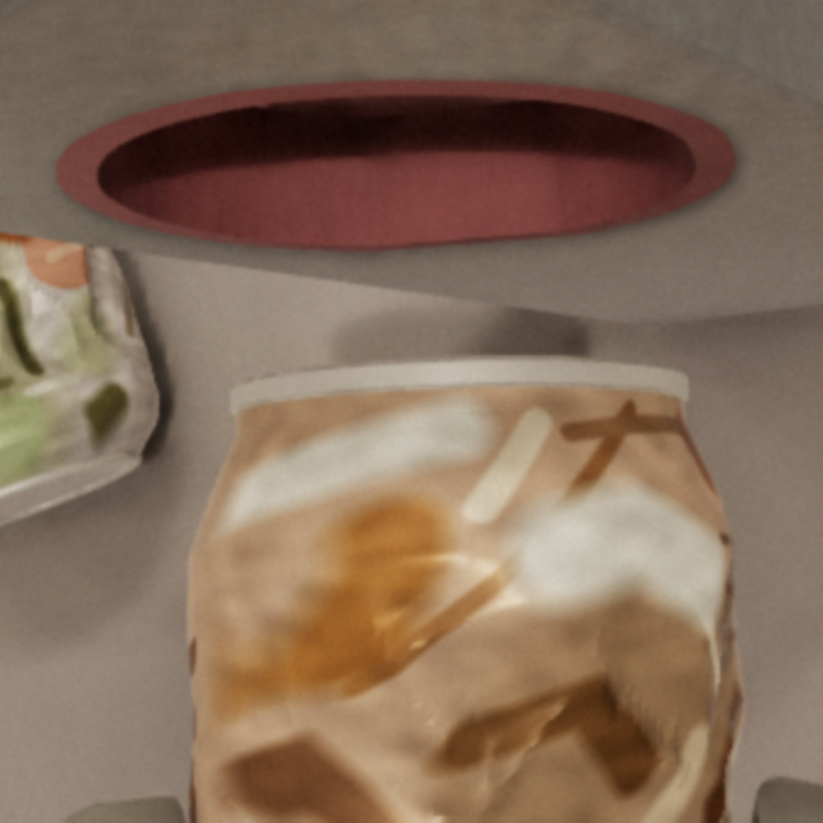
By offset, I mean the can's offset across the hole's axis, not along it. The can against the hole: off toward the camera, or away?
away
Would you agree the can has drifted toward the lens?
No
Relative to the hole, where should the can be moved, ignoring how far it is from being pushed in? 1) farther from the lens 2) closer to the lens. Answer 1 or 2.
2
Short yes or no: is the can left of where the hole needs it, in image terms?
No
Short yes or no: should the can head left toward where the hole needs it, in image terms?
Yes
